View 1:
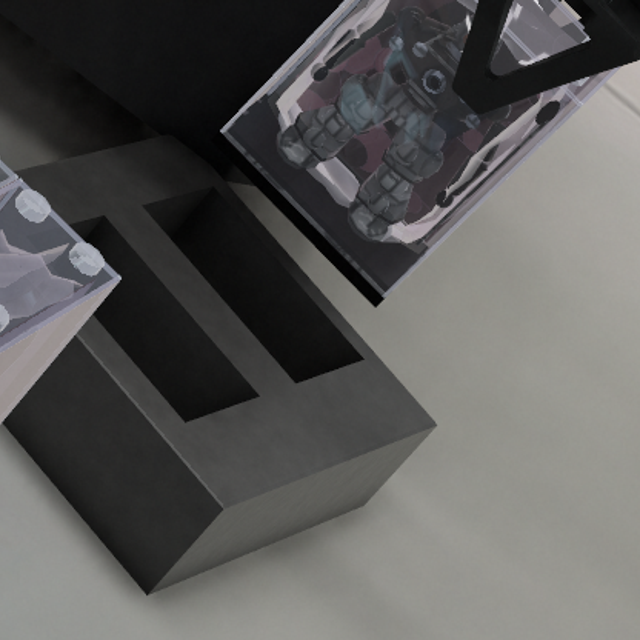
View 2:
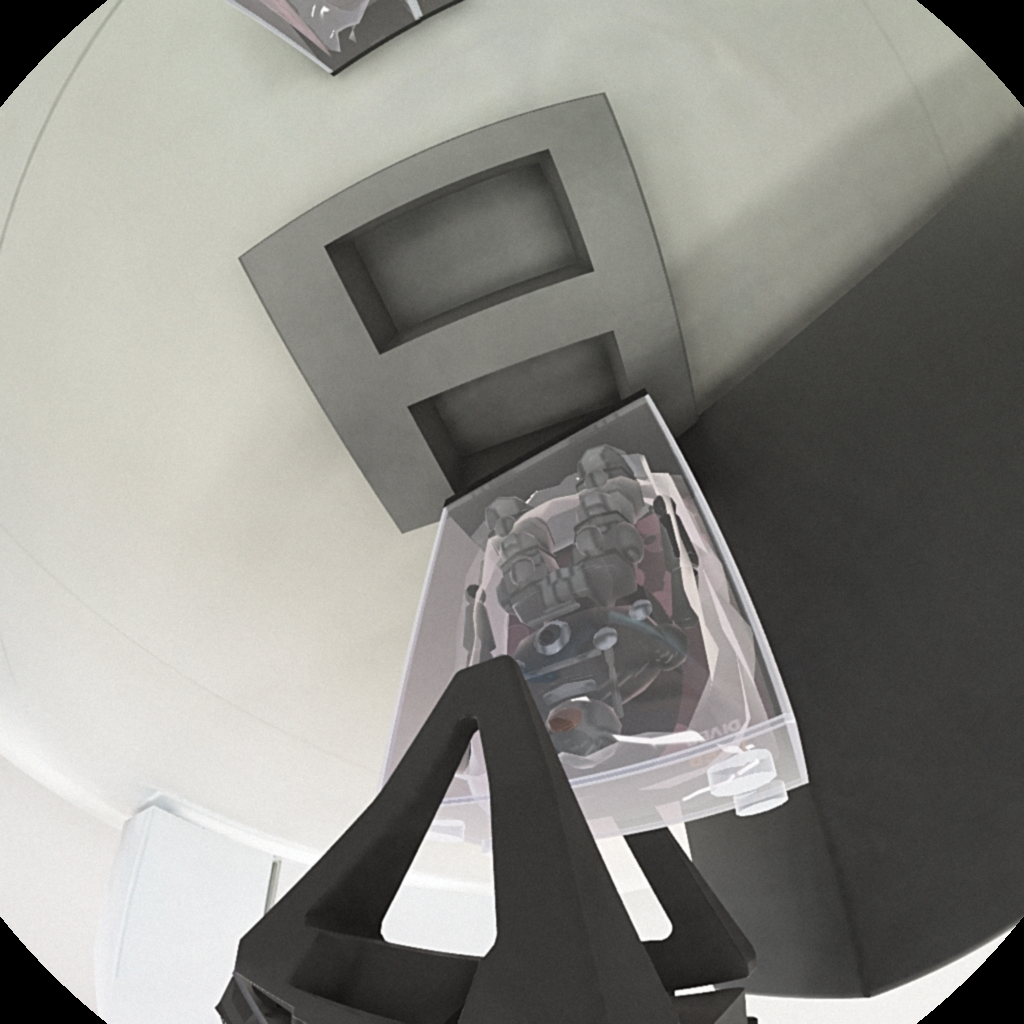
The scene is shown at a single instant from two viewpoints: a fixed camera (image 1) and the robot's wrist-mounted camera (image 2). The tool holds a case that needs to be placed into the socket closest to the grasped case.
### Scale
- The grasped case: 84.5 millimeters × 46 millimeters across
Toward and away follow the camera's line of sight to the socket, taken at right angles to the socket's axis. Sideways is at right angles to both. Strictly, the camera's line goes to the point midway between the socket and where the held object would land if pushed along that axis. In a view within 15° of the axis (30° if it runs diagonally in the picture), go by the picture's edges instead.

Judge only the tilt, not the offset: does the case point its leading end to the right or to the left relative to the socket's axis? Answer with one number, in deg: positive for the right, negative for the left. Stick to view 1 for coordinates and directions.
-4
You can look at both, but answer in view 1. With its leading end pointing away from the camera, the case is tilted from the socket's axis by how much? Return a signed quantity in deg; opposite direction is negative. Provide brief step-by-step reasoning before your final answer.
Leading end at x=316, y=203
50 mm back along its center line: x=402, y=116
If it were straight, that would be at x=397, y=108
The difference has a component of 2.1 px nearer to the camera
At about 1.21 px/mm, that's 2.1 / 1.21 = 1.7 mm
Its tail end leans asin(1.7 / 50) = 2° that way, so its leading end points further from the camera
Final answer: 2
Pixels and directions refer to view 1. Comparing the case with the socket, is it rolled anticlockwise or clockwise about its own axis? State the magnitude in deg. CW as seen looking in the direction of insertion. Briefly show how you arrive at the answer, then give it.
Across its leading end, its midline runs from x=235, y=120 to x=397, y=285
Matched to the socket, that would run from x=247, y=114 to x=385, y=293
So it's rolled about 13° anticlockwise
Final answer: anticlockwise, 13°
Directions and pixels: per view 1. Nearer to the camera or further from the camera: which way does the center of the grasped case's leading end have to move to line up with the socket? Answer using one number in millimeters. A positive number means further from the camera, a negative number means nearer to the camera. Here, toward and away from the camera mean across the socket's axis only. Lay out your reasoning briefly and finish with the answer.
View 1: leading end at x=316, y=203, socket at x=253, y=282
View 2: leading end at x=571, y=492, socket at x=528, y=419
Let g be the gap along the axis, d the offset away from view 1's camera, and s the offset to the right in view 1
s ≈ -1.6 mm
In view 1 it looks 36.9 mm out along the axis: 0.88 g + 0.48 d = 36.9
In view 2 it looks 29.0 mm out along the axis: 0.42 g + 0.79 d + 0.45 s = 29.0
Solving: g = 30.2 mm, d = 21.6 mm
Final answer: -21.6
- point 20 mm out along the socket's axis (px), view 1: x=285, y=246
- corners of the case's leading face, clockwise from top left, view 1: x=210, y=140, x=258, y=100, x=419, y=264, x=375, y=308
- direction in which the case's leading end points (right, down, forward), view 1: [-0.61, 0.60, 0.51]
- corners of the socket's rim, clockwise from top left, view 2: x=406, y=406, x=613, y=330, x=642, y=435, x=456, y=497
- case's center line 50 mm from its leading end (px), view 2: x=581, y=590
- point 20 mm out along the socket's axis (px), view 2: x=531, y=441
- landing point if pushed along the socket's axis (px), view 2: x=561, y=452
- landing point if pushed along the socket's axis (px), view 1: x=268, y=258
